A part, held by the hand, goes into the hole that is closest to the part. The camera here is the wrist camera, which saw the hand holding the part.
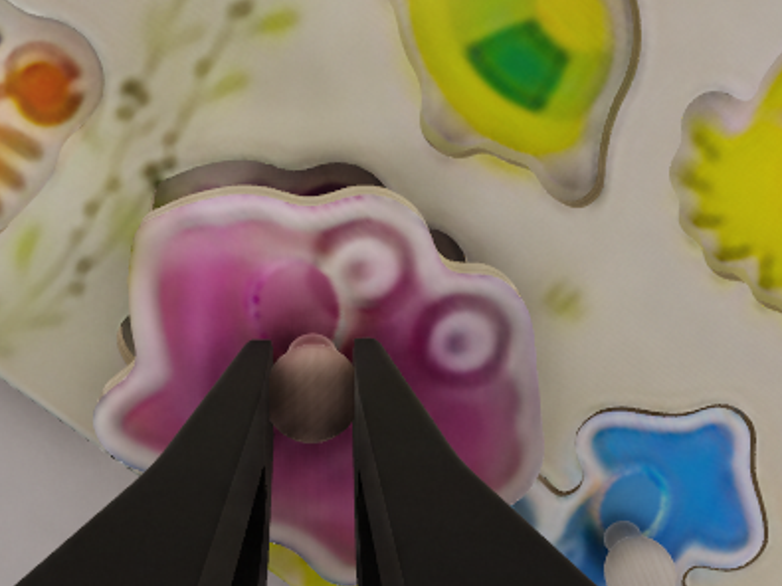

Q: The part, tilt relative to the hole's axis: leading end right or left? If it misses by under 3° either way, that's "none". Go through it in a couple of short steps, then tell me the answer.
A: Leading end at [326, 367]
10 mm back along its center line: [328, 409]
If it were straight, that would be at [328, 409]
The difference has a component of 0.3 px right
At about 7.81 px/mm, that's 0.3 / 7.81 = 0.0 mm
Its tail end leans asin(0.0 / 10) = 0° that way
Final answer: none
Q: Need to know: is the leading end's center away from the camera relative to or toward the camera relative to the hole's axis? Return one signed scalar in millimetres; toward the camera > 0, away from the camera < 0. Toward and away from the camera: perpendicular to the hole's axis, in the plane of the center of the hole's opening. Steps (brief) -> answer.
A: Leading end at [326, 367], hole at [306, 312]
Gap along the axis ≈ 27.1 mm
Pushed straight in, it lands at [323, 281]
Its miss has a component of 29.9 px toward the camera
Scale that way ≈ 5.44 px/mm
Offset = 29.9 / 5.44 = 5.5 mm
Final answer: 5.5
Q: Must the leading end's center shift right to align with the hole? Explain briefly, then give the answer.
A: Leading end at [326, 367], hole at [306, 312]
Gap along the axis ≈ 27.1 mm
Pushed straight in, it lands at [323, 281]
Its miss has a component of 17.3 px right
Scale that way ≈ 5.81 px/mm
Offset = 17.3 / 5.81 = 3.0 mm
Final answer: No
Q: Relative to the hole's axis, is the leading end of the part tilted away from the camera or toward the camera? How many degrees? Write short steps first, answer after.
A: Leading end at [326, 367]
10 mm back along its center line: [328, 409]
If it were straight, that would be at [328, 409]
The difference has a component of 0.1 px away from the camera
At about 7.15 px/mm, that's 0.1 / 7.15 = 0.0 mm
Its tail end leans asin(0.0 / 10) = 0° that way
Final answer: 0°
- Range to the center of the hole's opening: 15.2 cm
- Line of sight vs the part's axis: 31°
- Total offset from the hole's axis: 6.2 mm
